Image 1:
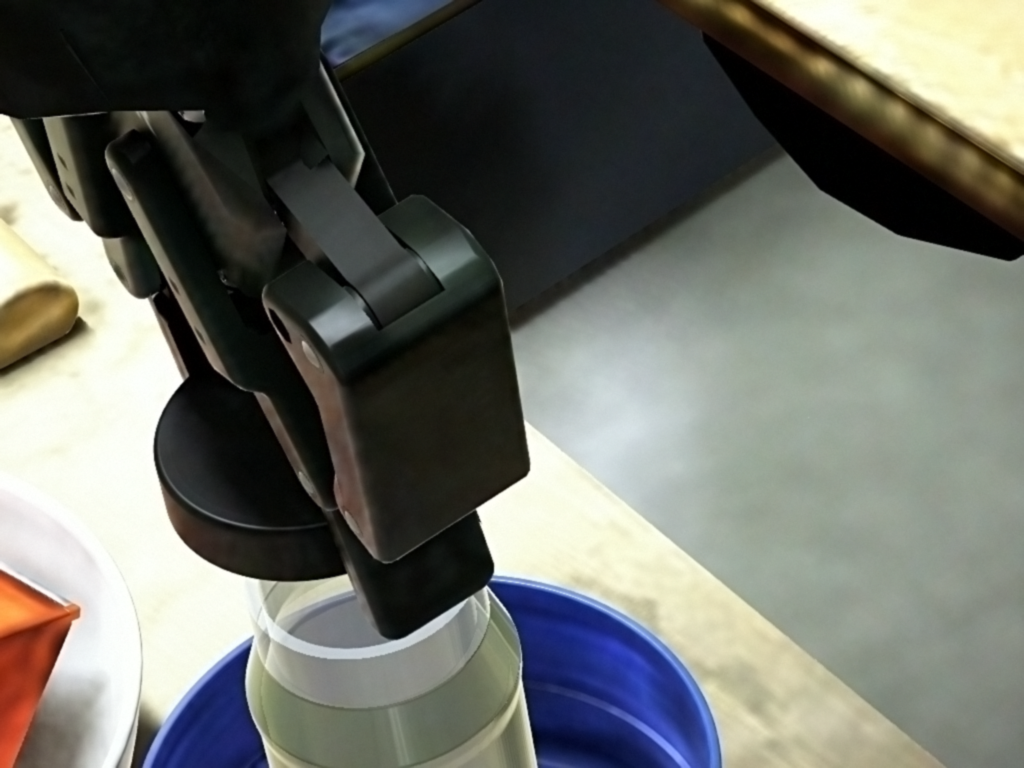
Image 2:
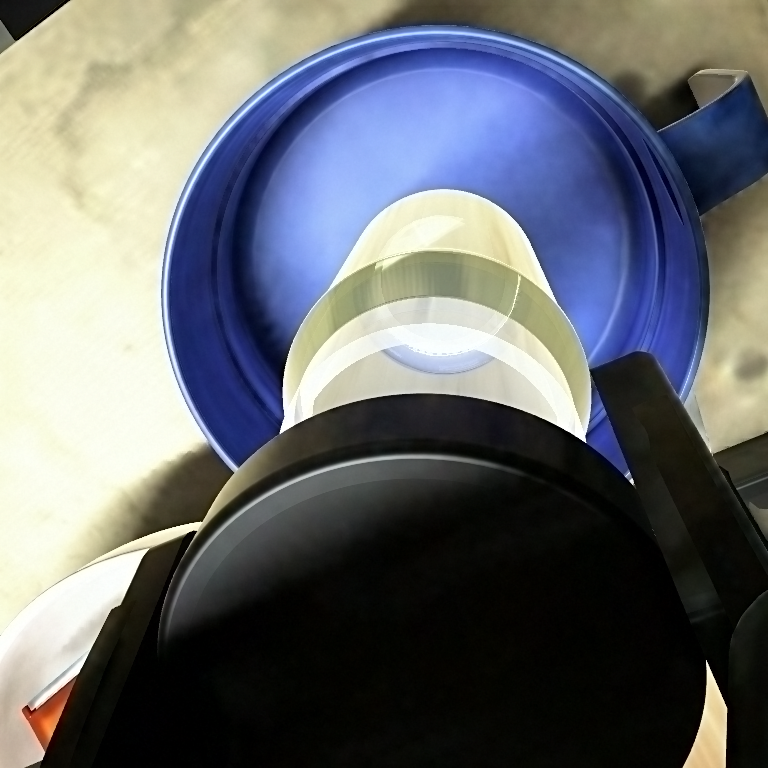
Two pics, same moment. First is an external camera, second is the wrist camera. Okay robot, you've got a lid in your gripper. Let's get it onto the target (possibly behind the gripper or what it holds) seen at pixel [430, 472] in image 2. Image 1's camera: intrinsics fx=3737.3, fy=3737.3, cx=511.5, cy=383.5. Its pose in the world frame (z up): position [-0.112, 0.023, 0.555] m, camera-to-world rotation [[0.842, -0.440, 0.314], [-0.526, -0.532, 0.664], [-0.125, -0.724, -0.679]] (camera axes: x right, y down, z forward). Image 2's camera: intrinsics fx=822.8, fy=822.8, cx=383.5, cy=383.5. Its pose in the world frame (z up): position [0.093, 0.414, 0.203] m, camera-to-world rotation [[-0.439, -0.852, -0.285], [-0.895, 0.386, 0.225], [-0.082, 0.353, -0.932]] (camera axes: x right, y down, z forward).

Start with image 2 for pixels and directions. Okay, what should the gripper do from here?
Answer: Shift the lid 0.8 mm to the left and 4.0 mm nearer to the camera. Then slide it straight on.

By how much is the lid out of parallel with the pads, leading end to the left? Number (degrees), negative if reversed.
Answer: 0
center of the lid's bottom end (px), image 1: [314, 473]
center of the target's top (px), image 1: [361, 570]
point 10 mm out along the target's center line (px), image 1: [352, 529]
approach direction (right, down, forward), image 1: [0.12, 0.72, 0.68]
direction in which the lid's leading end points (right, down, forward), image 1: [0.13, 0.73, 0.67]
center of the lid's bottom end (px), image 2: [428, 617]
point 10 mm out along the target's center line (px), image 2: [427, 511]
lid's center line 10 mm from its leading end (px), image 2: [423, 684]
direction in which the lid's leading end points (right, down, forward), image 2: [0.09, -0.36, 0.93]
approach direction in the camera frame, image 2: [0.08, -0.35, 0.93]
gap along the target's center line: 24.8 mm
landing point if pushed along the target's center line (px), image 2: [434, 500]
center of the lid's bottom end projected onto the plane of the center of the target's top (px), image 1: [338, 577]
